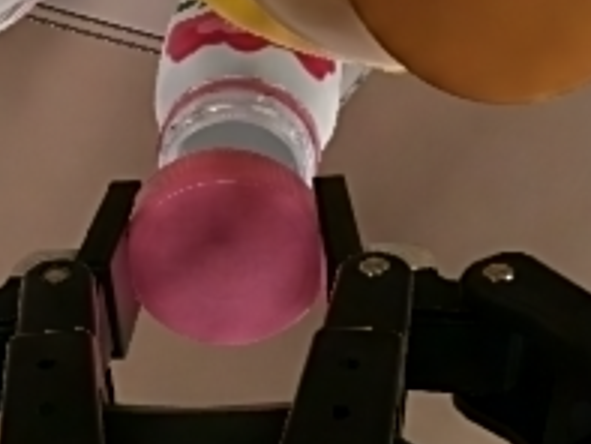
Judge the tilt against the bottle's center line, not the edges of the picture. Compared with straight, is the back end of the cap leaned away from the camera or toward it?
Toward the camera
